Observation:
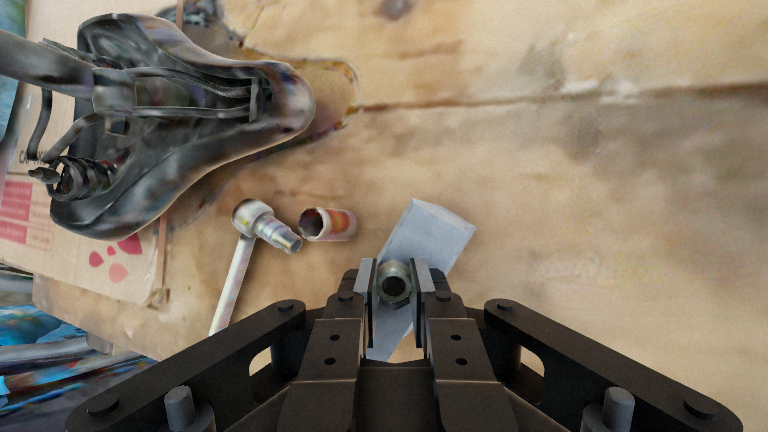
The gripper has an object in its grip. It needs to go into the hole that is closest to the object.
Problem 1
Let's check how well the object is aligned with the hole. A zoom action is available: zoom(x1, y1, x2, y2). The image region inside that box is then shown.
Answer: zoom(340, 210, 480, 350)
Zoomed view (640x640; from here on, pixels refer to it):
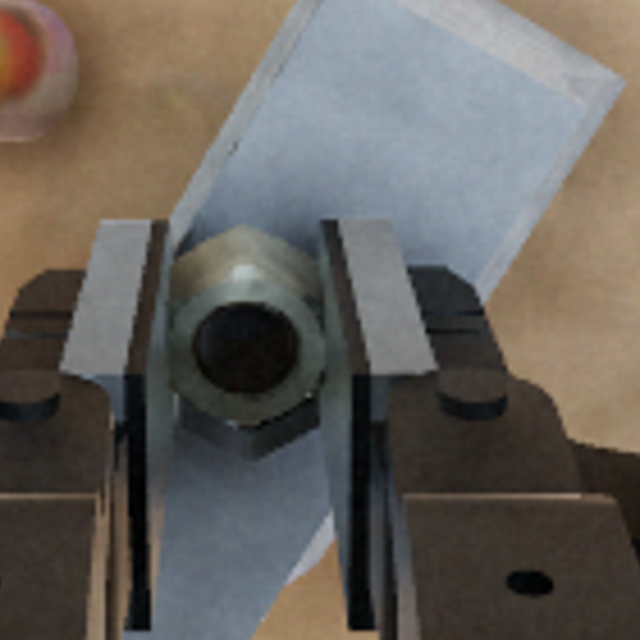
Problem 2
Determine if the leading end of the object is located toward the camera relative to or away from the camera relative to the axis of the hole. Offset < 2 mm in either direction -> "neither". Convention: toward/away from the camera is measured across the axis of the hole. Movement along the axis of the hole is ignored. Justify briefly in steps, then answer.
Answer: Leading end at [244, 298], hole at [250, 382]
Gap along the axis ≈ 3.9 mm
Pushed straight in, it lands at [244, 284]
Its miss has a component of 98.6 px toward the camera
Scale that way ≈ 9.15 px/mm
Offset = 98.6 / 9.15 = 10.8 mm
So: toward
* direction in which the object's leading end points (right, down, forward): [0.02, -0.28, 0.96]
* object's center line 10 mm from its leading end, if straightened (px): [245, 339]
